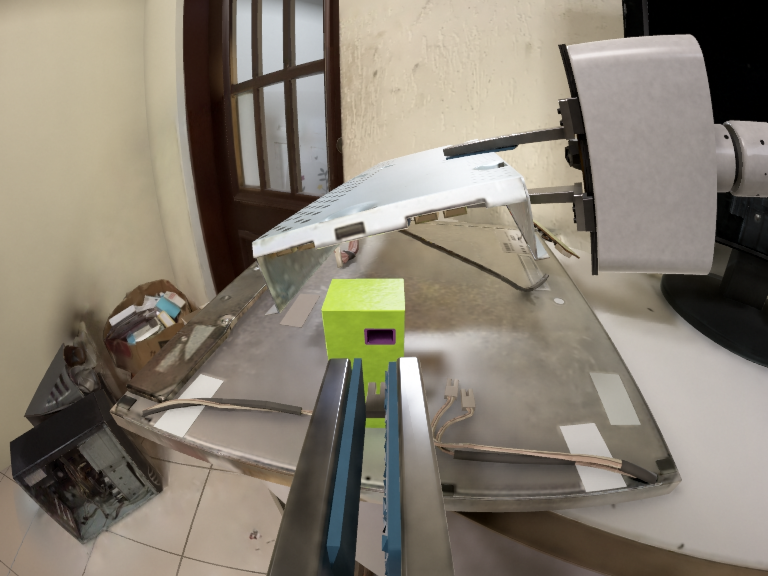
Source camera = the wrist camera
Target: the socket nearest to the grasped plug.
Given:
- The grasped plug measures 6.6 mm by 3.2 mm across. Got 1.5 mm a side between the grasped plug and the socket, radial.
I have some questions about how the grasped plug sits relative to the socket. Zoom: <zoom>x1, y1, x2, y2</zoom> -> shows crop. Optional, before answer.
<zoom>320, 300, 440, 420</zoom>
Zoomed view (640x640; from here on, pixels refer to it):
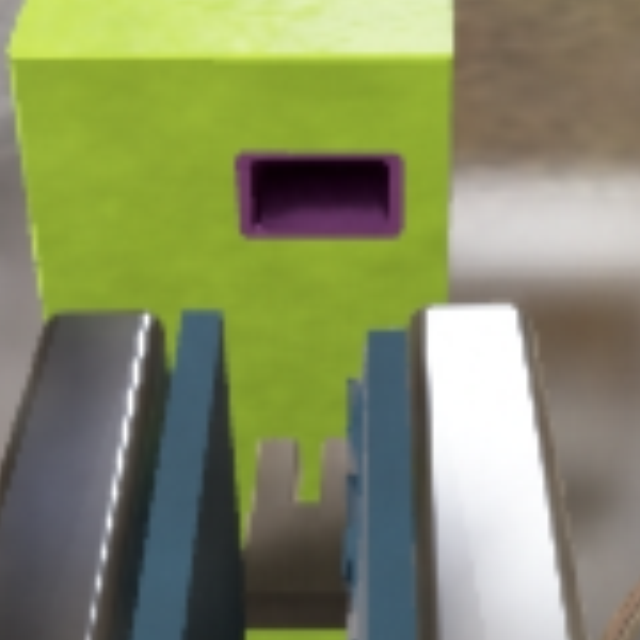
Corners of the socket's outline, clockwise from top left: [249, 159], [389, 159], [389, 231], [253, 230]
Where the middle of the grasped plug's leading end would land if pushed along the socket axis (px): [325, 221]
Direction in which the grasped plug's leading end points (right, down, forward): [0.04, -0.43, 0.90]

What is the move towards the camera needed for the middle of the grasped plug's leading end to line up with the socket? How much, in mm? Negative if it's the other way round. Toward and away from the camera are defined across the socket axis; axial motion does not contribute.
2.2

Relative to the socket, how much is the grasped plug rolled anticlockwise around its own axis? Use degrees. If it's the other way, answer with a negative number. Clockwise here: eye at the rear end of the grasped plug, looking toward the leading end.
1
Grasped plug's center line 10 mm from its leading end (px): [303, 574]
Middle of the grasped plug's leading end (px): [312, 456]
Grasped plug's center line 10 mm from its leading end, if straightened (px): [305, 580]
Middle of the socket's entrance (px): [320, 196]
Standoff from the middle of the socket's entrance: 23.6 mm
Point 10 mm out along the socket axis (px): [314, 286]

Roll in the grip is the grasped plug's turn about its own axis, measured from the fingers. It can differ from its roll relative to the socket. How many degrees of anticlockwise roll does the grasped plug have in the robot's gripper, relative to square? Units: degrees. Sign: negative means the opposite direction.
0
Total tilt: 3 degrees
